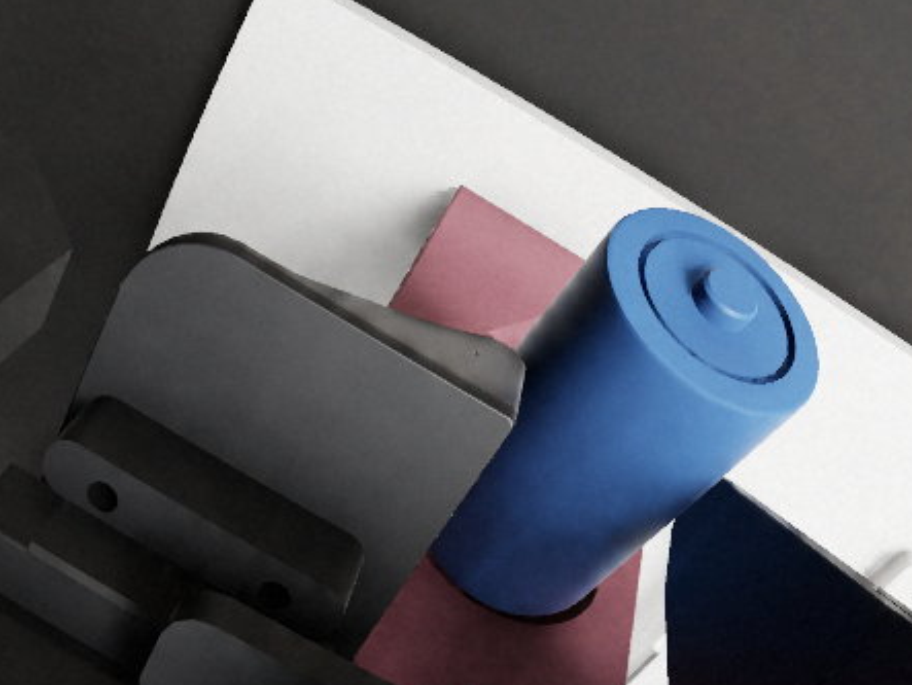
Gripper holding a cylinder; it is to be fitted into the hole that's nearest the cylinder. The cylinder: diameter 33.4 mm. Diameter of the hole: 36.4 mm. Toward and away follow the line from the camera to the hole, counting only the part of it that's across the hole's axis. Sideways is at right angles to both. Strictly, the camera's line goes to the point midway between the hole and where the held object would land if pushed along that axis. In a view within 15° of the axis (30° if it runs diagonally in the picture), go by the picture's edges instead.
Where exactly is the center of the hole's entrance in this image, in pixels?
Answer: (507,532)
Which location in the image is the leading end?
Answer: (509,523)
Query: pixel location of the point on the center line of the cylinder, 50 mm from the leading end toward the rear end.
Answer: (686,339)
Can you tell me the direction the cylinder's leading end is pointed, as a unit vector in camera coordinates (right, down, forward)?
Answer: [-0.52, 0.54, 0.66]
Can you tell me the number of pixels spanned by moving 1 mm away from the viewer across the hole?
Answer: 3.8
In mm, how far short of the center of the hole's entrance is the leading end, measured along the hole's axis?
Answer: 4.1 mm
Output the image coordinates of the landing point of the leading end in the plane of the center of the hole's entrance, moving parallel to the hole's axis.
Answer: (497,538)
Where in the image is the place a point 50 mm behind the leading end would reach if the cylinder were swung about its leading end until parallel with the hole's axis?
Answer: (687,298)
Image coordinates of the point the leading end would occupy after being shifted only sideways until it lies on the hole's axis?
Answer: (519,517)
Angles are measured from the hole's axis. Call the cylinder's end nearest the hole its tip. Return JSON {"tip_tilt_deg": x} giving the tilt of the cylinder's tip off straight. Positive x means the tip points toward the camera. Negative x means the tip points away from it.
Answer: {"tip_tilt_deg": -10}
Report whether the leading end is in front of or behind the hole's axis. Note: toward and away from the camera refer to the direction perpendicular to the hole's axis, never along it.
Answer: In front
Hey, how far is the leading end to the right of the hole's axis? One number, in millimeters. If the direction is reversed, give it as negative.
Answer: -0.6
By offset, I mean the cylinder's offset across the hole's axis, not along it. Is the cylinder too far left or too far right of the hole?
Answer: left
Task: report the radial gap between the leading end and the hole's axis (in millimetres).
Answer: 2.8 mm
